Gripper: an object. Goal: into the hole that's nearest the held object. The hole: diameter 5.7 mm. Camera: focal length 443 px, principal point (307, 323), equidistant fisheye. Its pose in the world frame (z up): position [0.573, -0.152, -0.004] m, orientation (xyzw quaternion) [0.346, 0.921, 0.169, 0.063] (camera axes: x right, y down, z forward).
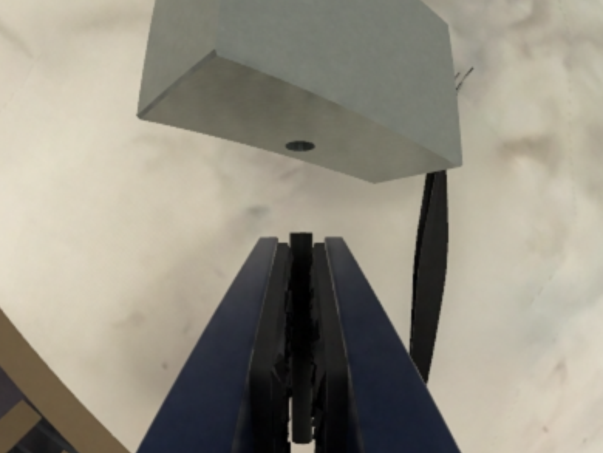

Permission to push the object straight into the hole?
Not yet. Swing the object's back end 8° nearer to the camera, pivoting on its leading end. Move the object 8 mm nearer to the camera. Then guide it straight in.
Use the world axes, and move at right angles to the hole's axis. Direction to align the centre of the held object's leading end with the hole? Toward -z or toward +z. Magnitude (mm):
8 mm +z
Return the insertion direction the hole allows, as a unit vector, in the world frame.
[-0.63, -0.71, -0.32]
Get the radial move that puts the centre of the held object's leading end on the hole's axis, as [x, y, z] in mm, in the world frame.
[-1.6, -2.2, 7.8]
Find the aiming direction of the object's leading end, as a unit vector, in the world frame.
[-0.64, -0.74, -0.19]
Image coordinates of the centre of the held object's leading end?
(301, 232)
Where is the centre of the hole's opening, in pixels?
(300, 146)
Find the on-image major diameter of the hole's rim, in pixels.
30
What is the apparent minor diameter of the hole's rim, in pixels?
10
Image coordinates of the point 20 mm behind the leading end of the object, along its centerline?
(301, 329)
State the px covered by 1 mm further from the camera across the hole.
1.8
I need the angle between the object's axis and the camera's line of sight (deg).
88
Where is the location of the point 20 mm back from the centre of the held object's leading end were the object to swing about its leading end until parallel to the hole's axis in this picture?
(300, 331)
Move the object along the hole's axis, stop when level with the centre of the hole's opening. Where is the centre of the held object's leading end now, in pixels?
(301, 160)
